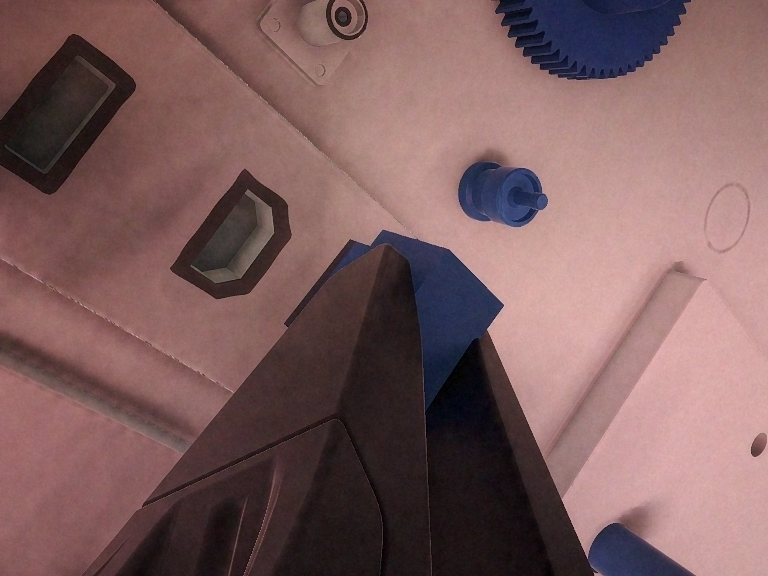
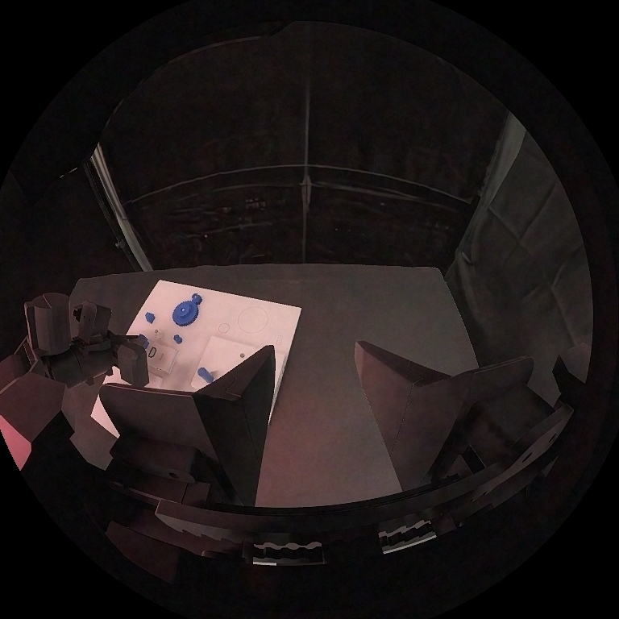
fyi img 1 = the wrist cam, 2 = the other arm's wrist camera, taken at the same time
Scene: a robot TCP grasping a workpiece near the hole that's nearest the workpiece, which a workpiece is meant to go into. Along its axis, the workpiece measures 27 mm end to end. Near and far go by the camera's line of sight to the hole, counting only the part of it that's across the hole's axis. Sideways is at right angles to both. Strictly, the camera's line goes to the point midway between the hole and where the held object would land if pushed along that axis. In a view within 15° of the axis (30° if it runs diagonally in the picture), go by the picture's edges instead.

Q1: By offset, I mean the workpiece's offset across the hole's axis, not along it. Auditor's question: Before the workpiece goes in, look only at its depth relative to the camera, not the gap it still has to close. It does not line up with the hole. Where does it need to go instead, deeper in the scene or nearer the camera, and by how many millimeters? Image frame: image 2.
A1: Deeper in the scene, 5.6 mm
